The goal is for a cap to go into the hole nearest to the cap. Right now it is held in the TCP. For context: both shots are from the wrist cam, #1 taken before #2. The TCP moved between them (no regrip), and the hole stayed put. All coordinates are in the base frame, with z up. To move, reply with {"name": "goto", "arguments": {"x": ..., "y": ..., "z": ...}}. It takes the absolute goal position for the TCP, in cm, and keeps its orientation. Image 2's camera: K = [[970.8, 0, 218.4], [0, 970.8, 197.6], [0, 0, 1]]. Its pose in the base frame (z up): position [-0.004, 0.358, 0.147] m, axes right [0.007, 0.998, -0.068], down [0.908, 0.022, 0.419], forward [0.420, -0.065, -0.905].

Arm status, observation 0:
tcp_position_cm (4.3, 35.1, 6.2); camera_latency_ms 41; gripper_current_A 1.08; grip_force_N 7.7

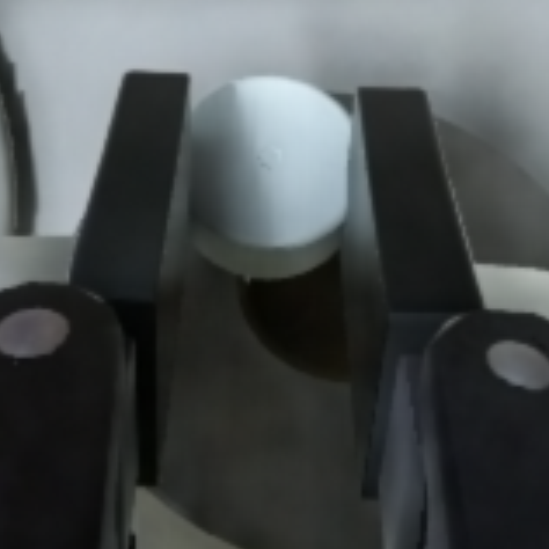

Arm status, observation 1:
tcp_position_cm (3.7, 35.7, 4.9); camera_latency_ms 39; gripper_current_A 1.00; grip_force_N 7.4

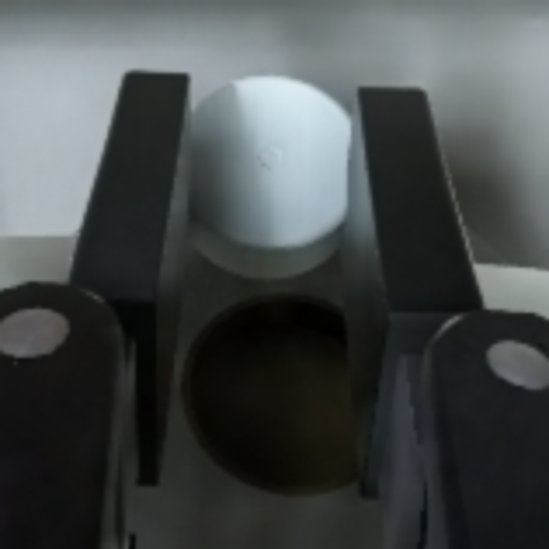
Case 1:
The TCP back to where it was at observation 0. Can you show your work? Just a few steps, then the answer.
Now at (3.7, 35.7, 4.9)
Move by (0.6, -0.6, 1.3)
x: 3.7 + 0.6 = 4.3
y: 35.7 - 0.6 = 35.1
z: 4.9 + 1.3 = 6.2
=> {"name": "goto", "arguments": {"x": 4.3, "y": 35.1, "z": 6.2}}
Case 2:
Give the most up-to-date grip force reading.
7.4 N
